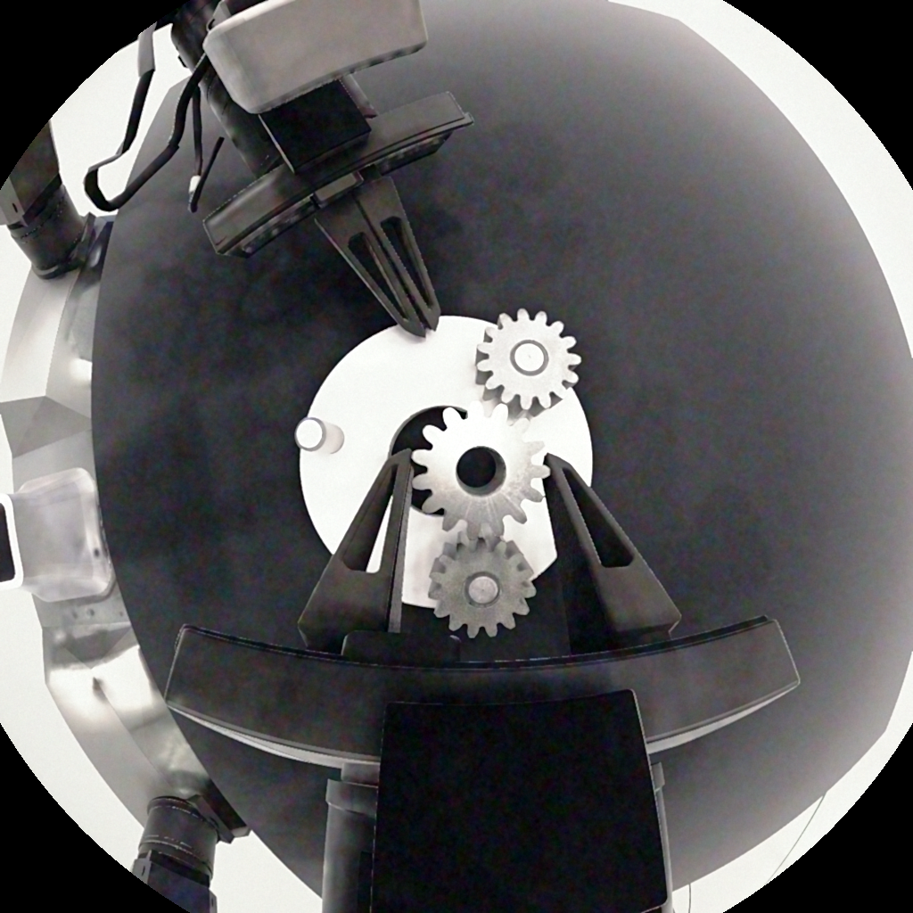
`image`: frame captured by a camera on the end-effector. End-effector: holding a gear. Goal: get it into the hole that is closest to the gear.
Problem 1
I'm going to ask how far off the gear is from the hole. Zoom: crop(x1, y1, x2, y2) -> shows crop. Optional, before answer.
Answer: crop(320, 350, 580, 610)
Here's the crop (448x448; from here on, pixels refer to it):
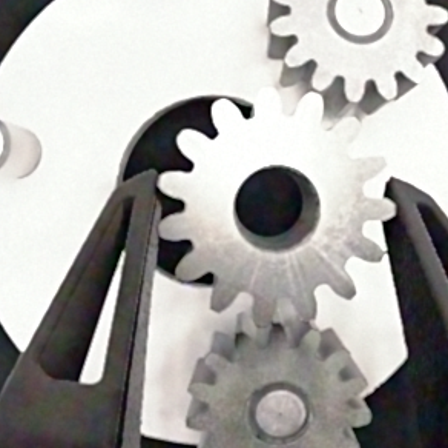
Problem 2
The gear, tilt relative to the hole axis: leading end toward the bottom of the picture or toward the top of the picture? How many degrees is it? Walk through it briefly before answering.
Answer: Leading end at [268, 202]
20 mm back along its center line: [274, 206]
If it were straight, that would be at [271, 201]
The difference has a component of 4.9 px toward the bottom of the picture
At about 5.5 px/mm, that's 4.9 / 5.5 = 0.9 mm
Its back end leans asin(0.9 / 20) = 3° that way, so its leading end points toward the top of the picture
So: Up, 3°
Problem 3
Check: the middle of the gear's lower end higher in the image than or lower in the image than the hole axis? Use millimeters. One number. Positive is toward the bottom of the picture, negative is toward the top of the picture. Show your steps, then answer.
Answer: Leading end at [268, 202], hole at [210, 191]
Gap along the axis ≈ 26.7 mm
Pushed straight in, it lands at [265, 202]
Its miss has a component of 11.8 px toward the bottom of the picture
Scale that way ≈ 3.91 px/mm
Offset = 11.8 / 3.91 = 3.0 mm
So: +3.0
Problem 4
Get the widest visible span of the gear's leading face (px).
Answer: 195 px
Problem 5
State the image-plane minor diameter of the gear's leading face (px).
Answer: 193 px
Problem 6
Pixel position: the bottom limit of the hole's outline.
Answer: [210, 288]
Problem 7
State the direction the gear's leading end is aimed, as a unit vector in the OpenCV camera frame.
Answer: [-0.01, -0.01, 1.00]
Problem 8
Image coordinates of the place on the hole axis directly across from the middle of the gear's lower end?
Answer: [202, 188]
